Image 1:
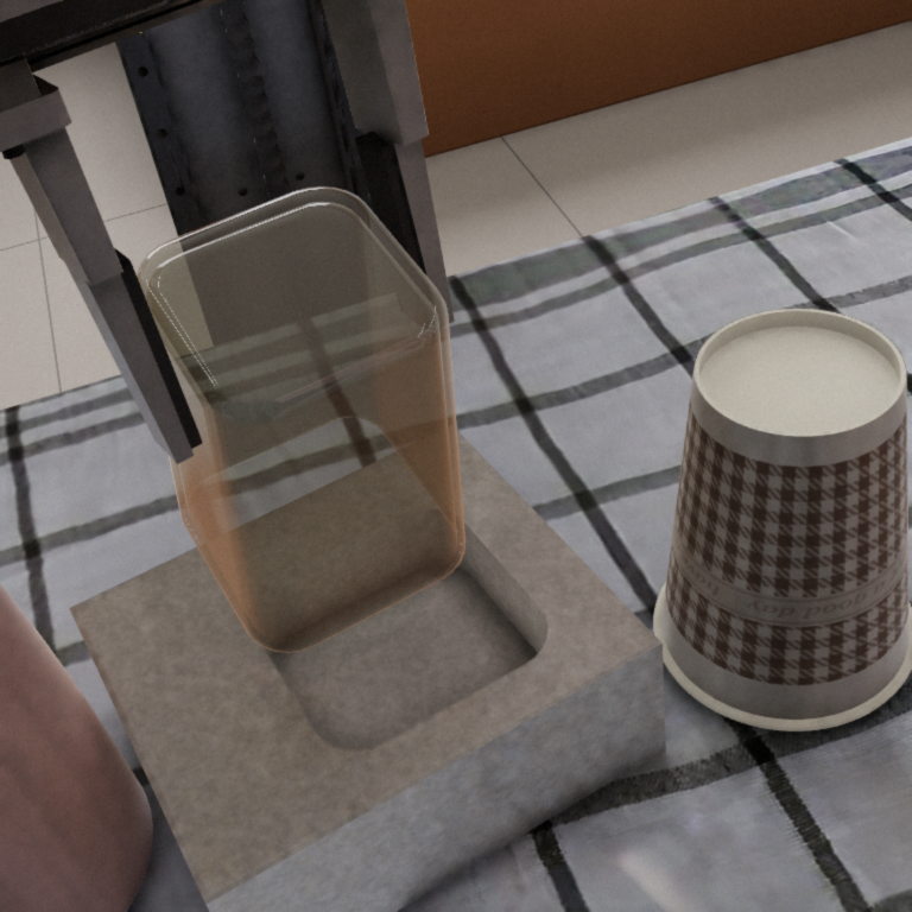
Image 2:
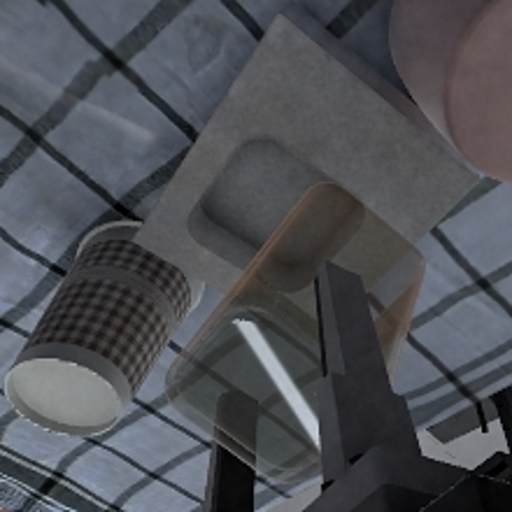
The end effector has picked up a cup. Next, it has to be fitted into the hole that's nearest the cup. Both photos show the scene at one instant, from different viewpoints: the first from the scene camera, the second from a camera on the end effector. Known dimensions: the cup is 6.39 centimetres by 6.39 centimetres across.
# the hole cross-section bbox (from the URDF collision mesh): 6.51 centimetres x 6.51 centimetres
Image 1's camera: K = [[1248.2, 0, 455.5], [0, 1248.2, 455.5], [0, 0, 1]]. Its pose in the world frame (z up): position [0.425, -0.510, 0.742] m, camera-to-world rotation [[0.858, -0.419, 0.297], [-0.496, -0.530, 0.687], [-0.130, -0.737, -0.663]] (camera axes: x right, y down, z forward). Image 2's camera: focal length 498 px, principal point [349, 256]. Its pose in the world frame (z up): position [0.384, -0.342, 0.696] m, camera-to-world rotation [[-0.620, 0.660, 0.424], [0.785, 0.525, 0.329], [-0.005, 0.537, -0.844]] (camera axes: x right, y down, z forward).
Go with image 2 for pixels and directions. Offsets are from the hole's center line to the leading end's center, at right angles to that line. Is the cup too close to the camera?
No.
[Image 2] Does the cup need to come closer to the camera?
Yes.
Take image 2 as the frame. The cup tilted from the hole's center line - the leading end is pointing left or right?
right
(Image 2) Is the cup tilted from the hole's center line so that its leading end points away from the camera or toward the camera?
away
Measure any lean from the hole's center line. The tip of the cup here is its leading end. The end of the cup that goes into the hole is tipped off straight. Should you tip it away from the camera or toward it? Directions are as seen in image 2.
toward
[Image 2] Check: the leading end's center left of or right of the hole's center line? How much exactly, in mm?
right, 31 mm
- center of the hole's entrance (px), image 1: [394, 618]
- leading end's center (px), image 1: [321, 525]
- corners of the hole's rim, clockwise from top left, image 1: [233, 599], [441, 495], [568, 639], [337, 768]
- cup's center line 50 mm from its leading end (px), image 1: [305, 410]
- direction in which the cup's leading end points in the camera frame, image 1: [-0.01, 0.60, 0.80]
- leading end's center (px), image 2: [337, 266]
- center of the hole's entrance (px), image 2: [275, 221]
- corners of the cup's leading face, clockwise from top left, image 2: [324, 169], [438, 264], [349, 349], [245, 268]
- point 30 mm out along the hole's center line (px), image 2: [265, 256]
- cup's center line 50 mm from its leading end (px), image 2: [306, 324]
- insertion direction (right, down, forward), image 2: [0.01, -0.54, 0.84]
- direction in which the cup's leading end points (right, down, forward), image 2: [0.20, -0.41, 0.89]
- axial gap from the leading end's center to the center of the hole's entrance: 10 mm
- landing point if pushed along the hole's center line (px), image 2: [338, 255]
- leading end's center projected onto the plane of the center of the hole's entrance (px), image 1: [328, 549]
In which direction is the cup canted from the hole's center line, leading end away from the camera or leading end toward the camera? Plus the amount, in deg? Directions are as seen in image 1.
away, 13°
